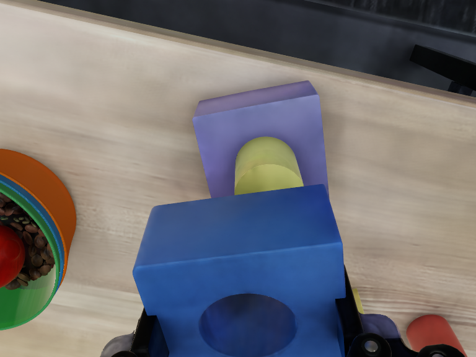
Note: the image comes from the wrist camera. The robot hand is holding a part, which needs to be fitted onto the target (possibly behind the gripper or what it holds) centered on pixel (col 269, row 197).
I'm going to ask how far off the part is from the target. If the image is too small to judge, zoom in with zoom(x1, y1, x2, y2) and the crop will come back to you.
zoom(100, 77, 380, 357)
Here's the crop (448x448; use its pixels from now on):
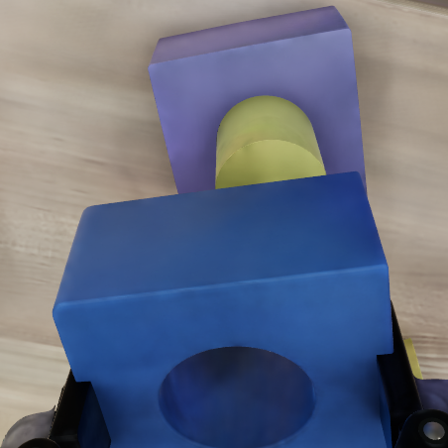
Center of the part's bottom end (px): [237, 295]
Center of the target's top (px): [271, 192]
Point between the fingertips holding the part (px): [238, 316]
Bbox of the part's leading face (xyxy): [76, 169, 373, 393]
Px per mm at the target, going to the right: 3.0
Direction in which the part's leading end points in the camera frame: [0.02, -0.52, 0.86]
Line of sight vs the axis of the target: 28 deg
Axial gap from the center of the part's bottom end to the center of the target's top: 3.74 cm
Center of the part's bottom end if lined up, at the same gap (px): [278, 254]
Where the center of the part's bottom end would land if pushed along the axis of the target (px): [236, 228]
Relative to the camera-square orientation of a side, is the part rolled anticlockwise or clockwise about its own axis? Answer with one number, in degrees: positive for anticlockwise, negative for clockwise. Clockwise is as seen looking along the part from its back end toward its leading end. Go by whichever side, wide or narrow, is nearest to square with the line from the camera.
9
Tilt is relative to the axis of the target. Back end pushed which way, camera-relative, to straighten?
Toward the camera.
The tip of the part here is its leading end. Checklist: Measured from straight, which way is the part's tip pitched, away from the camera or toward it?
The tip is pitched 6° toward the camera.
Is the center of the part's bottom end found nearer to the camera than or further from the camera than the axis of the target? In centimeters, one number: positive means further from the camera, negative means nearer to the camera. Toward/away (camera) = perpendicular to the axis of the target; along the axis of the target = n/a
1.32
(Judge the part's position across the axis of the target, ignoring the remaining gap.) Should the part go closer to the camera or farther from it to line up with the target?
Closer
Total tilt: 6 deg
